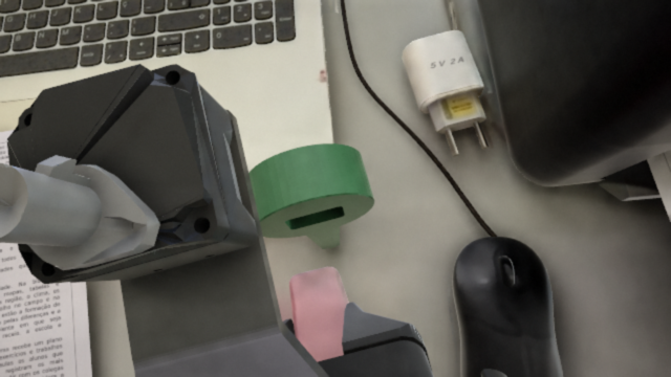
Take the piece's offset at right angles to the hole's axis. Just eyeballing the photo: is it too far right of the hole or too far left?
It's too far left.

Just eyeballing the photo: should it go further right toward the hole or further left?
It should go further right.
